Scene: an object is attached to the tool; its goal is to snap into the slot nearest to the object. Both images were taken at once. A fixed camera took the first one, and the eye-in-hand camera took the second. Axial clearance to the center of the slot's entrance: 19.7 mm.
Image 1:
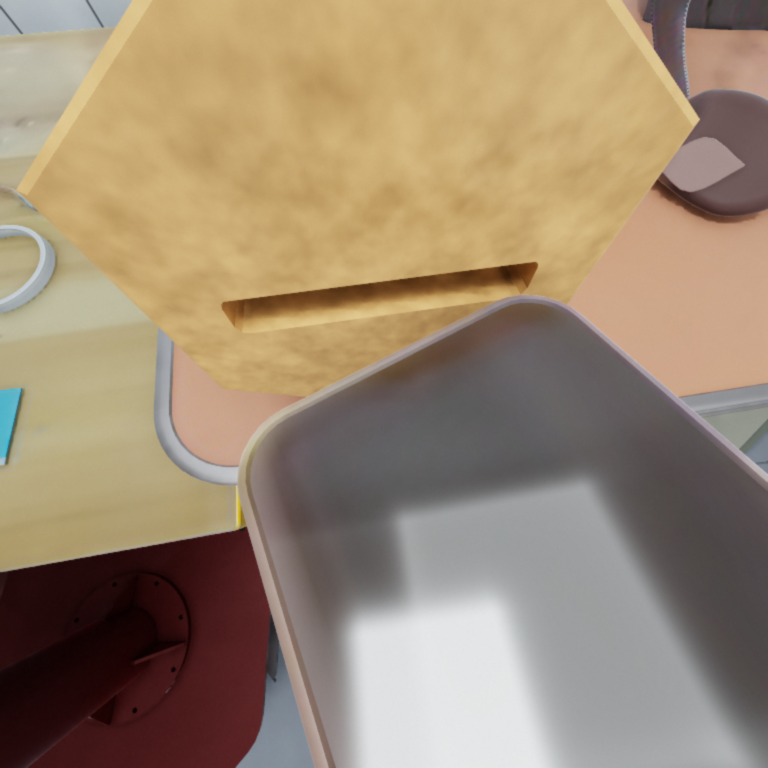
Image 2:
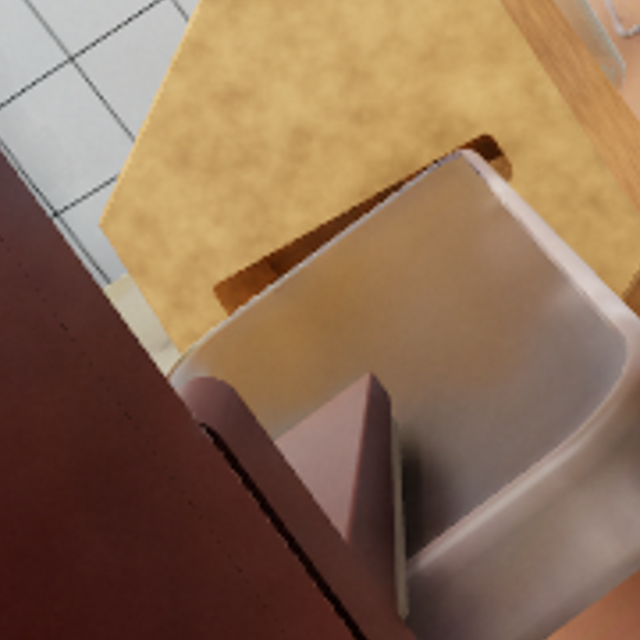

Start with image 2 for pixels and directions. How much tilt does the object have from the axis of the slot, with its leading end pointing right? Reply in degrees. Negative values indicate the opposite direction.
-15

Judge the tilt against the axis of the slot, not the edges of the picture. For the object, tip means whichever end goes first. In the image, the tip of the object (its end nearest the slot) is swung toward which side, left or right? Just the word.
left

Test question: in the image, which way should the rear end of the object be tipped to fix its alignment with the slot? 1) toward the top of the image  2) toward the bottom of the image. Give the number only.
2

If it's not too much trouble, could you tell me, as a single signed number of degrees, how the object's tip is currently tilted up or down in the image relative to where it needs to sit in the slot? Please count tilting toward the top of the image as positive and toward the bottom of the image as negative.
-11°

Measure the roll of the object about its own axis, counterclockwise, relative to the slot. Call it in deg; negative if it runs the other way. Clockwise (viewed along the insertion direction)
4

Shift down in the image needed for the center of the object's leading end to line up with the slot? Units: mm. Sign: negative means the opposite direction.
-0.3
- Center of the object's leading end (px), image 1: [396, 361]
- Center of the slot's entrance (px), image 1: [384, 299]
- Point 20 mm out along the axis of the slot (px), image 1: [398, 362]
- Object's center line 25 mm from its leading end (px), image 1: [458, 453]
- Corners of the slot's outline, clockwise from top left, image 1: [217, 302], [541, 261], [522, 296], [240, 334]
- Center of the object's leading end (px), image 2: [332, 270]
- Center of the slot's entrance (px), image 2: [357, 235]
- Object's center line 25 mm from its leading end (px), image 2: [331, 298]
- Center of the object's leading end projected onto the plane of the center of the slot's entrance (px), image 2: [355, 236]
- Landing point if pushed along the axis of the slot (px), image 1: [383, 299]
